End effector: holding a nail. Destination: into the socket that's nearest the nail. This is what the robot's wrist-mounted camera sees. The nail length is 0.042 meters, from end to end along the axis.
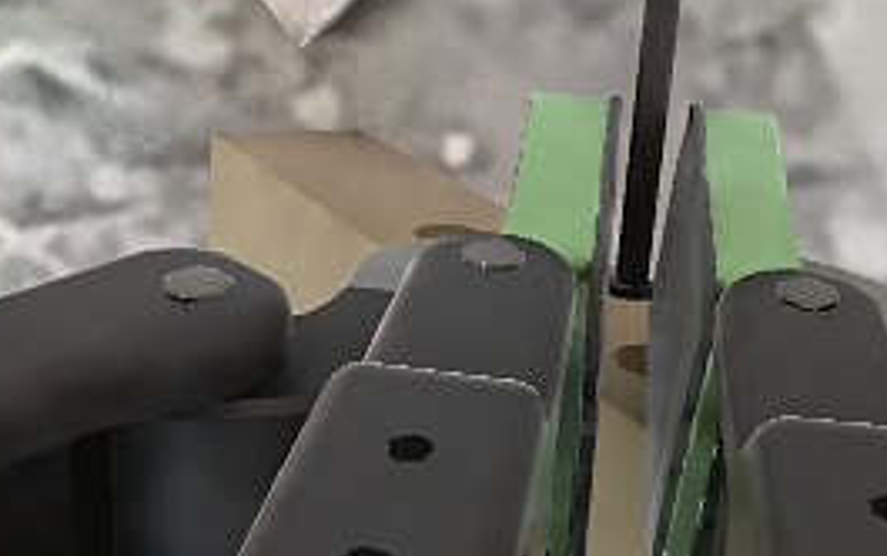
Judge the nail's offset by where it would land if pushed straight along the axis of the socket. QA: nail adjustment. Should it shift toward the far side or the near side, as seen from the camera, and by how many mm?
Far side, 14 mm
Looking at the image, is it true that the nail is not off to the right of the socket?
Yes
